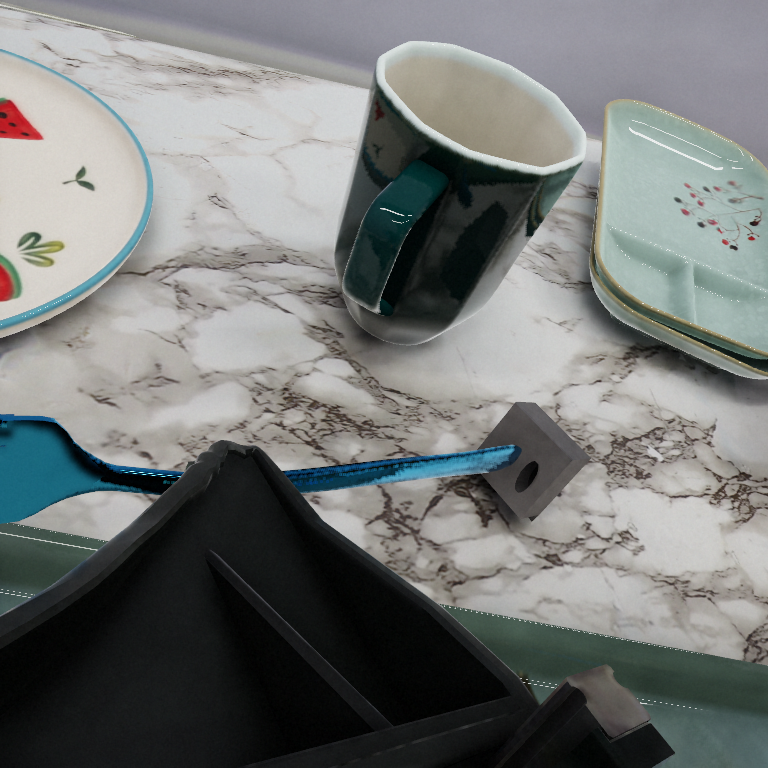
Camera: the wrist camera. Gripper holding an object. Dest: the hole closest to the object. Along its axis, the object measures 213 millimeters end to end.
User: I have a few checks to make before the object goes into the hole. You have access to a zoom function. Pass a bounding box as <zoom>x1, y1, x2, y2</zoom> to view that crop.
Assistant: <zoom>460, 390, 580, 510</zoom>
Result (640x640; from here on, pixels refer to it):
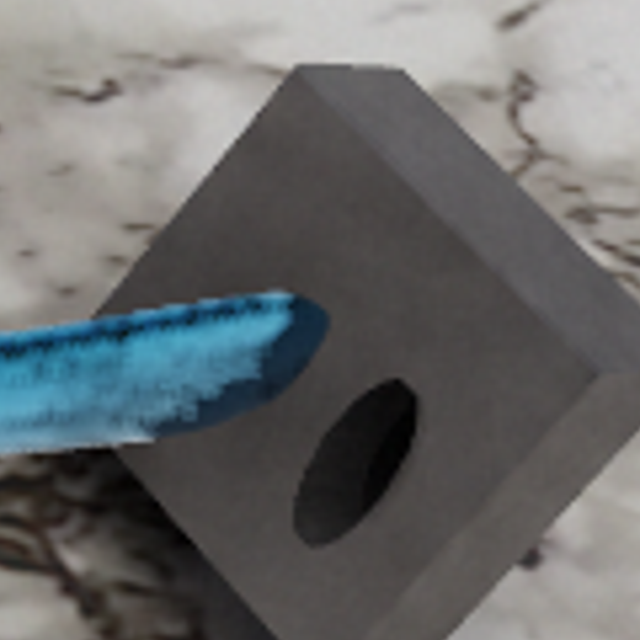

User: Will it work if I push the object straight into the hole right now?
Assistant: Not yet. Shift the object 8.2 mm down in the image and 5.7 mm away from the camera. Then slide it straight in.
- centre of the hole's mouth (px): [354, 463]
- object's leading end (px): [307, 352]
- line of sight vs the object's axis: 28.5°
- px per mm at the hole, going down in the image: 13.8
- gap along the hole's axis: 15.0 mm
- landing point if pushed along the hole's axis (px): [408, 343]
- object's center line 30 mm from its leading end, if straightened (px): [72, 373]
